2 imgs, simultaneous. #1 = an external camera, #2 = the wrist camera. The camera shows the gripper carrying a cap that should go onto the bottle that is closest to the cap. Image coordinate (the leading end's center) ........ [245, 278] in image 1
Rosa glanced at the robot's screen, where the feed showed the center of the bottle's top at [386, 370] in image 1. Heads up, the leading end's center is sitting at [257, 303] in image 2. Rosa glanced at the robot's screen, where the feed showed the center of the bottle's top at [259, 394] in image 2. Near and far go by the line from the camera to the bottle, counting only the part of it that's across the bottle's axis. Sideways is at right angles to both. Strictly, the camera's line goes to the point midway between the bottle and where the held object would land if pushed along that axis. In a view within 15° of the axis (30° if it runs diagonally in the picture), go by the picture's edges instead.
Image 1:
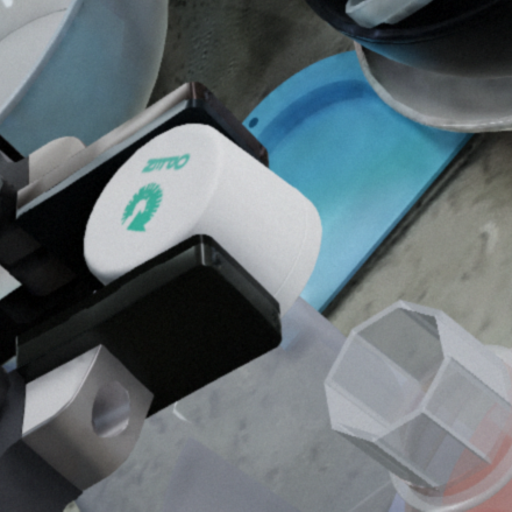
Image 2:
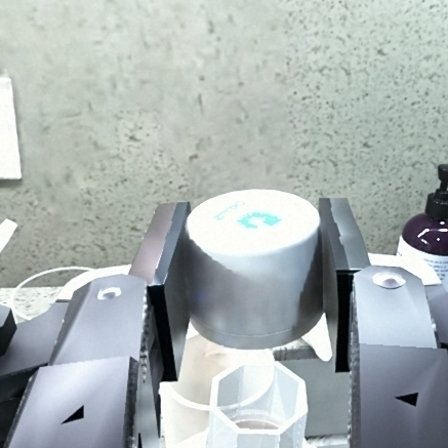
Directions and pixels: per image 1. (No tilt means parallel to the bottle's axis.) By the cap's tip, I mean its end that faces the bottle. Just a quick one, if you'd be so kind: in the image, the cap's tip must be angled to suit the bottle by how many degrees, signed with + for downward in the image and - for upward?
-2°

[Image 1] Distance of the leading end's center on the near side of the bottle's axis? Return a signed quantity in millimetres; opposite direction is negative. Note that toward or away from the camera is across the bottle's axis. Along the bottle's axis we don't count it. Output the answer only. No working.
-4.5

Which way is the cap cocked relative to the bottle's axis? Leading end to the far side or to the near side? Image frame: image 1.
Near side

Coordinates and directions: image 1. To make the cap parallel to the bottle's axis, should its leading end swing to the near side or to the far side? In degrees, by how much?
Far side, 6°
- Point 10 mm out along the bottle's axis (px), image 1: [350, 342]
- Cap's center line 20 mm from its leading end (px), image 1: [162, 208]
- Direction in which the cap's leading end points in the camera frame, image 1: [0.62, 0.56, 0.55]
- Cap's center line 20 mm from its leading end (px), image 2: [253, 229]
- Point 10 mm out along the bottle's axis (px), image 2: [262, 365]
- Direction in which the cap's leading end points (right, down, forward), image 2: [0.01, 0.92, 0.39]
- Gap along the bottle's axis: 32.3 mm
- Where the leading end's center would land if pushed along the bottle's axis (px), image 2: [248, 406]
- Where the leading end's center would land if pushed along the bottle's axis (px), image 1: [364, 369]

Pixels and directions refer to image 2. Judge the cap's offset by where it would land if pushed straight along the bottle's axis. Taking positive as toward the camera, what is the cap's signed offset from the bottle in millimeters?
+4.2 mm

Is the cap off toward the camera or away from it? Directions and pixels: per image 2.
toward
